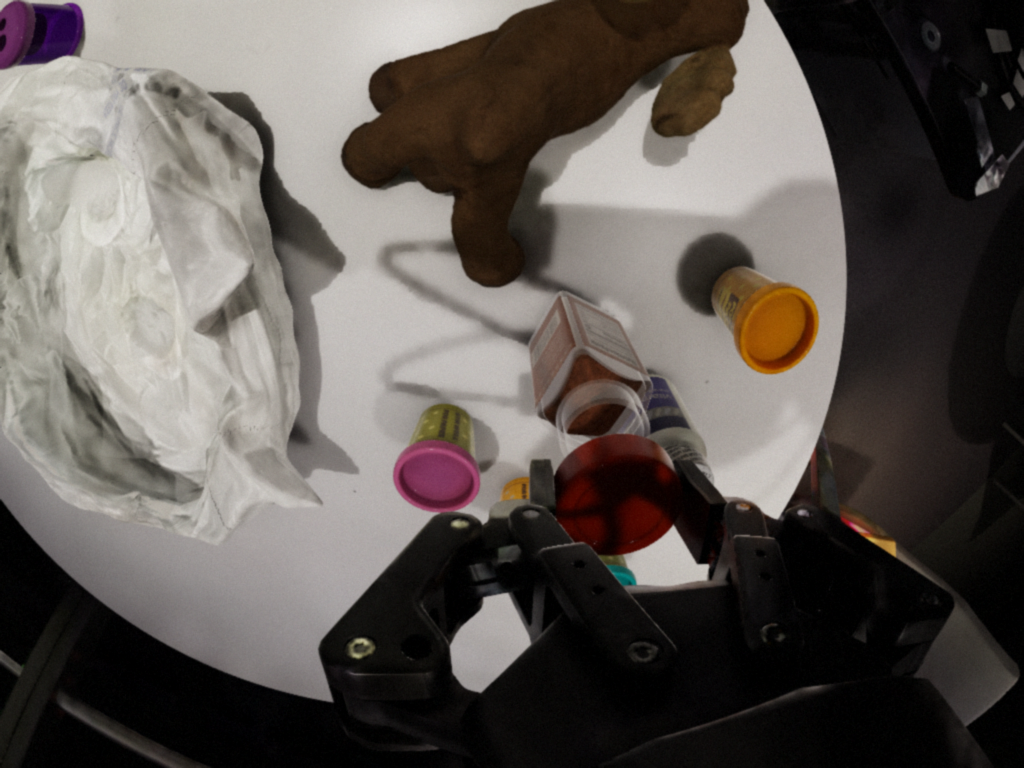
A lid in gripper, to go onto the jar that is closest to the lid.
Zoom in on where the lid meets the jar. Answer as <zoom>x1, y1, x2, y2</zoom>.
<zoom>500, 360, 720, 580</zoom>
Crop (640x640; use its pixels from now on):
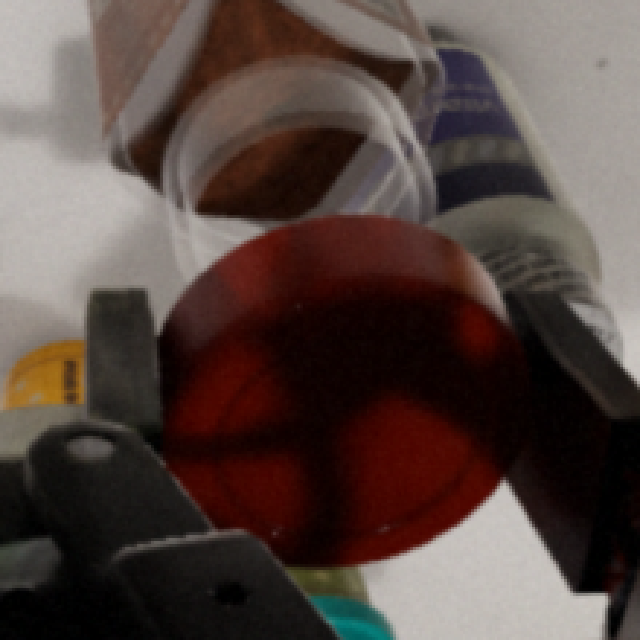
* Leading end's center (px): (331, 367)
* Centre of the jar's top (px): (307, 226)
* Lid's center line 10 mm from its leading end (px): (344, 420)
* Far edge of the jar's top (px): (333, 323)
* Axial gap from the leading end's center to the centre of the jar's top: 31.9 mm
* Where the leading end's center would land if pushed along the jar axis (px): (289, 212)
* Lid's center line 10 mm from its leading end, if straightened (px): (346, 425)
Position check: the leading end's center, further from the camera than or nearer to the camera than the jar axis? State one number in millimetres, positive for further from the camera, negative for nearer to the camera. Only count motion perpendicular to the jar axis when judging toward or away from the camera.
-3.3
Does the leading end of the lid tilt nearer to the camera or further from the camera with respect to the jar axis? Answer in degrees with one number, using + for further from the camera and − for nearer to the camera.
5
